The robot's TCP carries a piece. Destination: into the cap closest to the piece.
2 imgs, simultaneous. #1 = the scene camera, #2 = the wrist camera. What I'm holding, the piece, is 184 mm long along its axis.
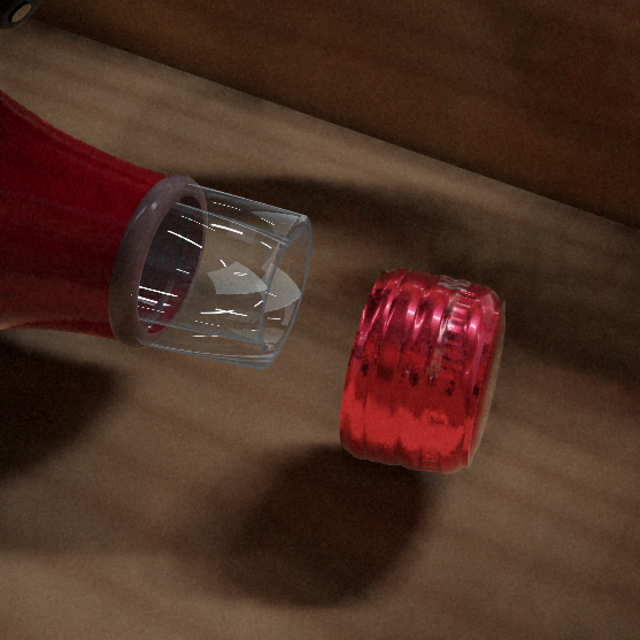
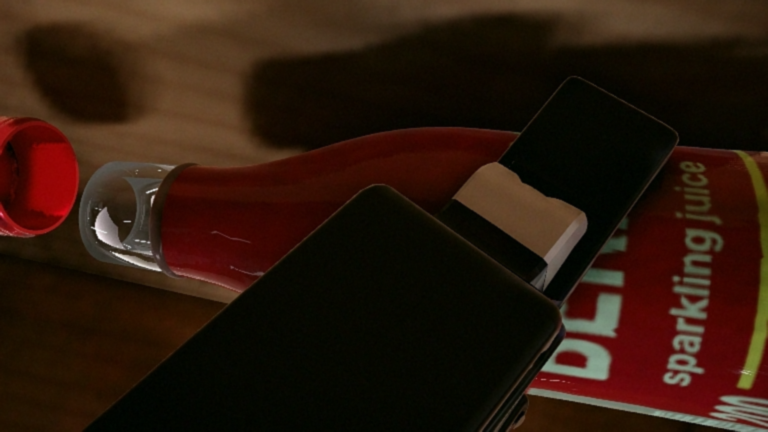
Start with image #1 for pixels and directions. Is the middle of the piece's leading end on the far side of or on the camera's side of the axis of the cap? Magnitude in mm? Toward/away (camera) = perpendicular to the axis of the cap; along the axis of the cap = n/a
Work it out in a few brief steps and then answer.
Image #1: leading end at (284, 292), cap at (368, 358)
Image #2: leading end at (114, 211), cap at (39, 178)
Let g be the gap along the axis, d the offset away from image #1's camera, and s the offset downward in image #1
s ≈ -7.1 mm
In image #1 it looks 14.7 mm out along the axis: 0.98 g - 0.18 d = 14.7
In image #2 it looks 16.1 mm out along the axis: 0.75 g + 0.66 d - 0.02 s = 16.1
Solving: g = 16.1 mm, d = 5.9 mm
So: 5.9 mm to the far side
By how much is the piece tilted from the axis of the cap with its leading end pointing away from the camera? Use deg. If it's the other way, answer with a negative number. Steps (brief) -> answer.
Leading end at (284, 292)
30 mm back along its center line: (95, 244)
If it were straight, that would be at (94, 252)
The difference has a component of 1.9 px towards the camera
At about 2.98 px/mm, that's 1.9 / 2.98 = 0.6 mm
Its rear end leans asin(0.6 / 30) = 1° that way, so its leading end points away from the camera
So: 1
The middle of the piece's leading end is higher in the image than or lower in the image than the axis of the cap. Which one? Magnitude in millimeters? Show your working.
Leading end at (284, 292), cap at (368, 358)
Gap along the axis ≈ 16.0 mm
Pushed straight in, it lands at (386, 313)
Its miss has a component of 47.9 px up in the image
Scale that way ≈ 6.74 px/mm
Offset = 47.9 / 6.74 = 7.1 mm
So: 7.1 mm higher
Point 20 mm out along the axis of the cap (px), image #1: (235, 330)
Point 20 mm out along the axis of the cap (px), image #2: (115, 183)
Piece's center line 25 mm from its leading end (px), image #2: (209, 223)
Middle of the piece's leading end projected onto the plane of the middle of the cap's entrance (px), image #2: (56, 207)
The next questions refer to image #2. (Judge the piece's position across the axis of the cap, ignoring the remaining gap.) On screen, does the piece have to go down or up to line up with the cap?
Up
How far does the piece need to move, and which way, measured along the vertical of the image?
6.7 mm toward the top
